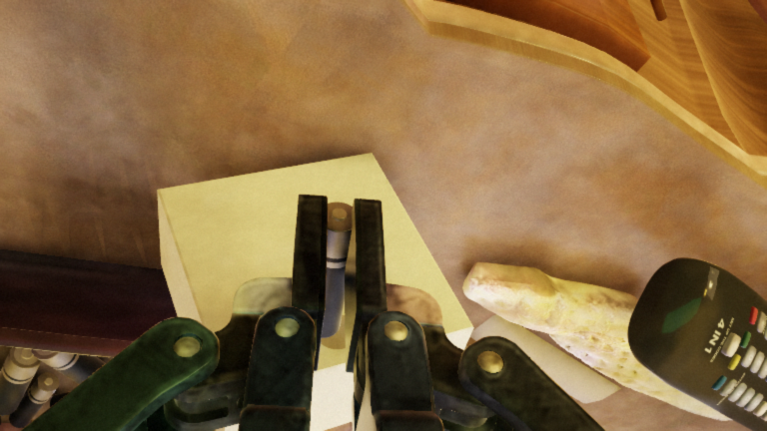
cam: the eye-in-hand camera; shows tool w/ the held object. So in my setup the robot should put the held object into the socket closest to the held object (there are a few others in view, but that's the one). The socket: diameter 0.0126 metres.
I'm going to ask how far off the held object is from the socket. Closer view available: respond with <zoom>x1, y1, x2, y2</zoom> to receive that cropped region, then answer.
<zoom>260, 230, 430, 400</zoom>
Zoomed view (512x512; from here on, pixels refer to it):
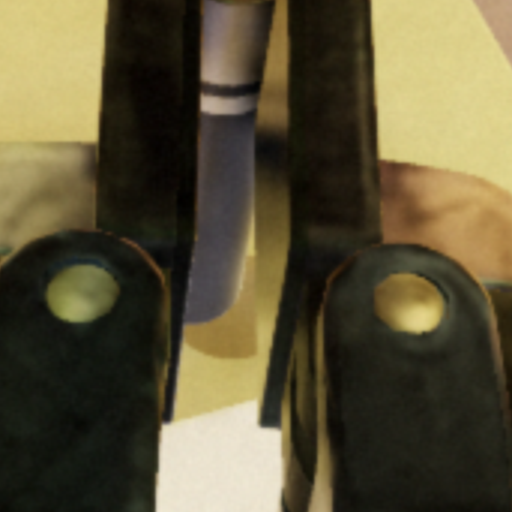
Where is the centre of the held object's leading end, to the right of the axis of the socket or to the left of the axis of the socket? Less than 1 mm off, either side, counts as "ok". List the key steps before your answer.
Leading end at (186, 283), socket at (227, 303)
Gap along the axis ≈ 7.8 mm
Pushed straight in, it lands at (177, 330)
Its miss has a component of 44.1 px to the left
Scale that way ≈ 10.37 px/mm
Offset = 44.1 / 10.37 = 4.3 mm
Answer: left
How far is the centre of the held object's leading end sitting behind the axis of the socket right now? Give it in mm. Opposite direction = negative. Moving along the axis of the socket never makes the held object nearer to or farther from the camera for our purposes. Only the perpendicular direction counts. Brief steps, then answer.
Leading end at (186, 283), socket at (227, 303)
Gap along the axis ≈ 7.8 mm
Pushed straight in, it lands at (177, 330)
Its miss has a component of 36.3 px toward the viewer
Scale that way ≈ 8.7 px/mm
Offset = 36.3 / 8.7 = 4.2 mm
Answer: -4.2
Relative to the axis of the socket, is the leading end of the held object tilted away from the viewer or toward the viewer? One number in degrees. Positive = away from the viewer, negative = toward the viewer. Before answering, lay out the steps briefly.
If it were straight, the held object would be seen about 35° from end-on
It's seen about 37° from end-on
Its tail end leans 37 - 35 = 2° away from the viewer, so its leading end points toward the viewer
Answer: -2
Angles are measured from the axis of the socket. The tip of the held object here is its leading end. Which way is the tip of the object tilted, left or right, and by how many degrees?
Right, 2 degrees
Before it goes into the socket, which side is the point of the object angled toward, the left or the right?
It's angled toward the right.
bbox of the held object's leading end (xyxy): [132, 239, 240, 328]
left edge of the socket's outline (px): (164, 290)
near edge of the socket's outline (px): (216, 357)
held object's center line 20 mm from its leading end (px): (208, 144)
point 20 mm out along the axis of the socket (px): (256, 178)
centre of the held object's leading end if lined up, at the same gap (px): (238, 256)
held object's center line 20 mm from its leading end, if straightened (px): (213, 151)
